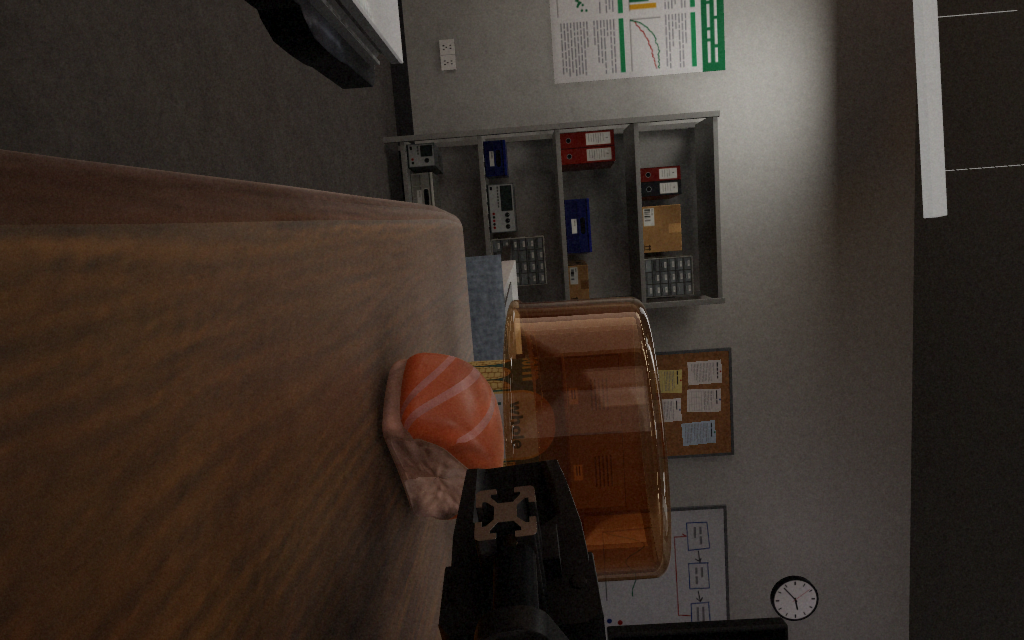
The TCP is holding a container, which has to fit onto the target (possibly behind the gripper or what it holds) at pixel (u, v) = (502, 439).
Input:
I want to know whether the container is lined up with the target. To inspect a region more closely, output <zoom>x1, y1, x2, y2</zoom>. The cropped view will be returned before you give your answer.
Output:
<zoom>390, 130, 900, 640</zoom>
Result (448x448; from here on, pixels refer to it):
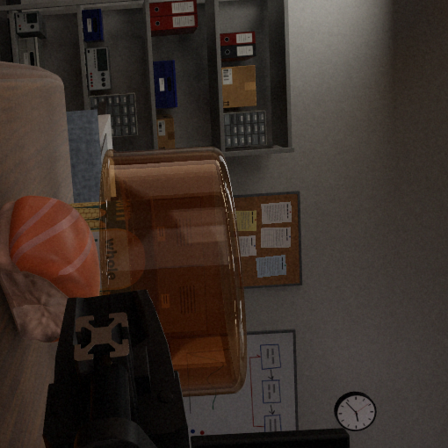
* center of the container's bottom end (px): (118, 271)
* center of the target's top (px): (99, 271)
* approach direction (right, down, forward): [-1.00, 0.07, 0.04]

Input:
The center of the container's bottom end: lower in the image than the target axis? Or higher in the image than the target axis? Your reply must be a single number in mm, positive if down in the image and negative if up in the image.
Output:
0.4

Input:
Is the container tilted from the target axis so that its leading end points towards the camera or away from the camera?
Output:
away

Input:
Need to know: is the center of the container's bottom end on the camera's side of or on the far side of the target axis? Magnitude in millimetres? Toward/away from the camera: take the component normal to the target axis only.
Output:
Can't tell exactly from this view: probably between 20.0 mm to the camera's side and 4.0 mm to the far side. I'd look again from closer, or from another side.

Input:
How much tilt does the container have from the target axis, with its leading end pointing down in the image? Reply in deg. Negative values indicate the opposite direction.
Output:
0
